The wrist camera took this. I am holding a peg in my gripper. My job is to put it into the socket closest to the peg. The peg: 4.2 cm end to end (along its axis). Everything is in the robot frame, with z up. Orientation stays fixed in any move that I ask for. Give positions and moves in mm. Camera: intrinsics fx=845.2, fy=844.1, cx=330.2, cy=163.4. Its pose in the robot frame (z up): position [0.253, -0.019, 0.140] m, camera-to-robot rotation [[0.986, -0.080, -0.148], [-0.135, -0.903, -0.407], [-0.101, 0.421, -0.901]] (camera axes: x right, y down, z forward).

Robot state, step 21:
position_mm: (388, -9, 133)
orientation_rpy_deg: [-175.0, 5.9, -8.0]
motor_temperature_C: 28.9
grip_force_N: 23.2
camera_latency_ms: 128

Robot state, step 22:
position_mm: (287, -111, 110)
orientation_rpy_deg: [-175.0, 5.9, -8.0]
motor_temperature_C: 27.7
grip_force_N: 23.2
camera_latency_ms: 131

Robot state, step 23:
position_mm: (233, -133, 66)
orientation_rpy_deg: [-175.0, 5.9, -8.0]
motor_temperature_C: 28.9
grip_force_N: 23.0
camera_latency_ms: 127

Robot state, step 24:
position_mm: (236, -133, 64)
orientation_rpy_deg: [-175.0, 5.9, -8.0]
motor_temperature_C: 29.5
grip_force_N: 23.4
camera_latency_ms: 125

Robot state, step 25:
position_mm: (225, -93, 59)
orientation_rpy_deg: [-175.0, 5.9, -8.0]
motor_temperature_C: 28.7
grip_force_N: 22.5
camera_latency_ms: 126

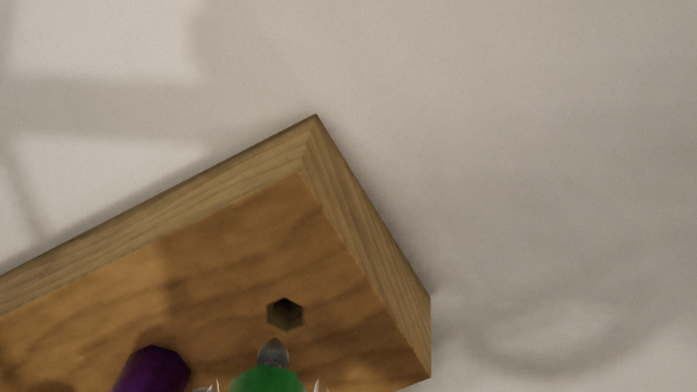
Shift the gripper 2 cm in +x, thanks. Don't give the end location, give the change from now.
(20, 0, 0)
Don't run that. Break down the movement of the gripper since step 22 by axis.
(-62, 18, -51)
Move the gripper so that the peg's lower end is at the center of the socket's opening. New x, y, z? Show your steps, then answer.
Now at (225, -93, 59)
Move by (-1, -3, -11)
x: 225 - 1 = 224
y: -93 - 3 = -96
z: 59 - 11 = 48
=> (224, -96, 48)
